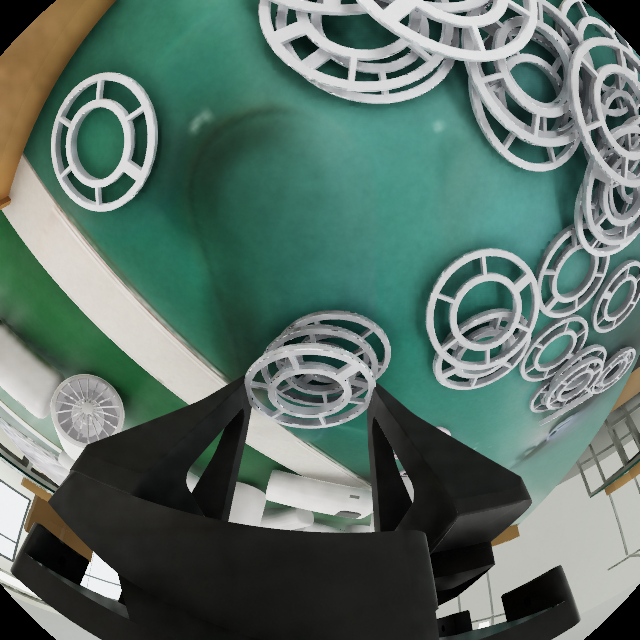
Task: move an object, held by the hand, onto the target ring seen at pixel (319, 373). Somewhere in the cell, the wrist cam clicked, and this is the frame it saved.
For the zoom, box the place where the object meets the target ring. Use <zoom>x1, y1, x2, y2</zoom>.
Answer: <zoom>200, 280, 420, 500</zoom>
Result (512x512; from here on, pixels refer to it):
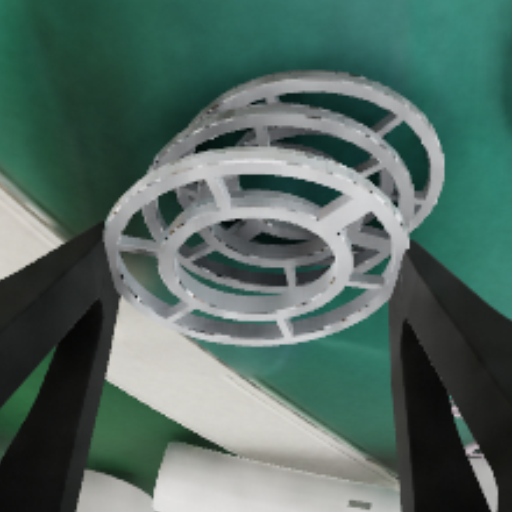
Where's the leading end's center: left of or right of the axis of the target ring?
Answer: Left
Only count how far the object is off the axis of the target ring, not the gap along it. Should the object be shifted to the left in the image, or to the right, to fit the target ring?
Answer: It should be shifted to the right.
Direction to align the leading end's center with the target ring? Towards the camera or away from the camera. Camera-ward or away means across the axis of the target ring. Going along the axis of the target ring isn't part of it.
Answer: Away
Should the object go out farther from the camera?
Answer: Yes
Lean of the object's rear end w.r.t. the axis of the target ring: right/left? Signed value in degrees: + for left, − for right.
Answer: -1
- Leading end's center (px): (255, 250)
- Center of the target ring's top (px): (278, 217)
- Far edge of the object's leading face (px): (255, 325)
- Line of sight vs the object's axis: 52°
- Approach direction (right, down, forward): [0.01, -0.63, 0.78]
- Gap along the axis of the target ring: 12.1 mm
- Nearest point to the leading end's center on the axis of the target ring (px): (277, 268)
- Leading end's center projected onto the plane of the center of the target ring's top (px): (257, 199)
